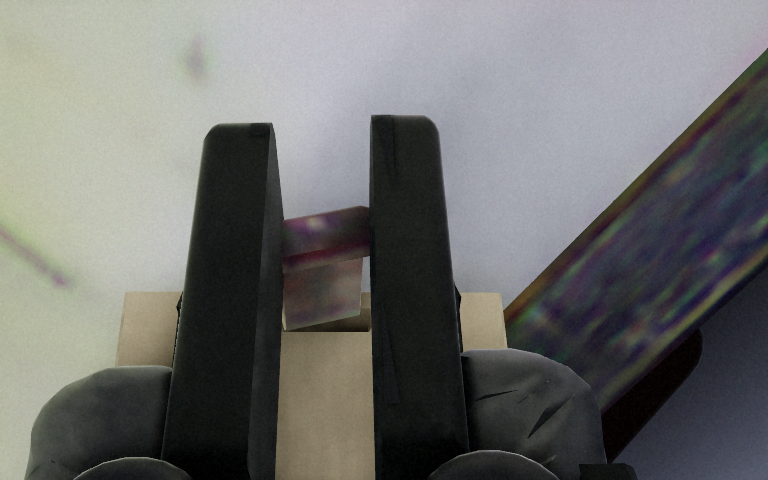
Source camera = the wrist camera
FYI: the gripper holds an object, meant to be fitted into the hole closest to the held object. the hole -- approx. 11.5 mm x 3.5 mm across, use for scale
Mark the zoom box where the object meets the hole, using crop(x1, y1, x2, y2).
crop(240, 190, 440, 390)
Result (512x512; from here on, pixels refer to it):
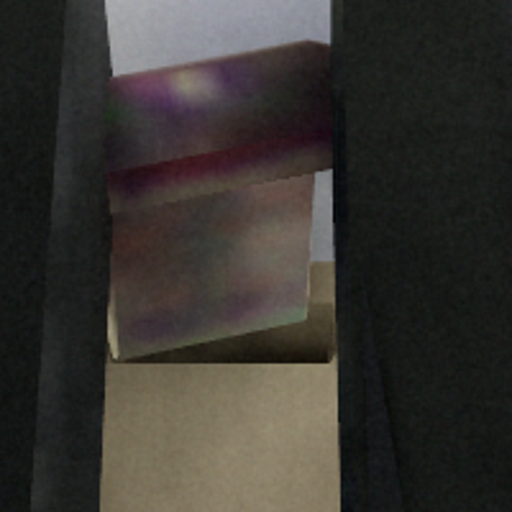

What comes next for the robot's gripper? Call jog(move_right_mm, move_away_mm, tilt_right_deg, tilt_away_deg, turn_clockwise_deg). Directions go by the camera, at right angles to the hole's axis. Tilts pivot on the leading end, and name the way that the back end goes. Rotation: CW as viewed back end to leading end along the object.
jog(0.7, 0.2, 1, -2, 14)

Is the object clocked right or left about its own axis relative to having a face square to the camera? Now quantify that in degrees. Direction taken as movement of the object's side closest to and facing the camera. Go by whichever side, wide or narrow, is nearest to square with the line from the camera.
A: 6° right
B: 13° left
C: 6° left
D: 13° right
D

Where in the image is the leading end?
[208, 327]

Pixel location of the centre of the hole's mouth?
[221, 333]

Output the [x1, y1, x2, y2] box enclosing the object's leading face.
[106, 290, 309, 364]

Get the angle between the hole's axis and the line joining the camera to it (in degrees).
28

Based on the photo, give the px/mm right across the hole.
19.7

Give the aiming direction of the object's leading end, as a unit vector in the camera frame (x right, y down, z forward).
[-0.05, 0.58, 0.81]

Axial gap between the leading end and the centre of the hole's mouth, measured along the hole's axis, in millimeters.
1 mm

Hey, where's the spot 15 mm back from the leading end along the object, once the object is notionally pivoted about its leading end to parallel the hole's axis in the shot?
[210, 168]

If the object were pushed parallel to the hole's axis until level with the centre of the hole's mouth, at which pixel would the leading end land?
[208, 336]
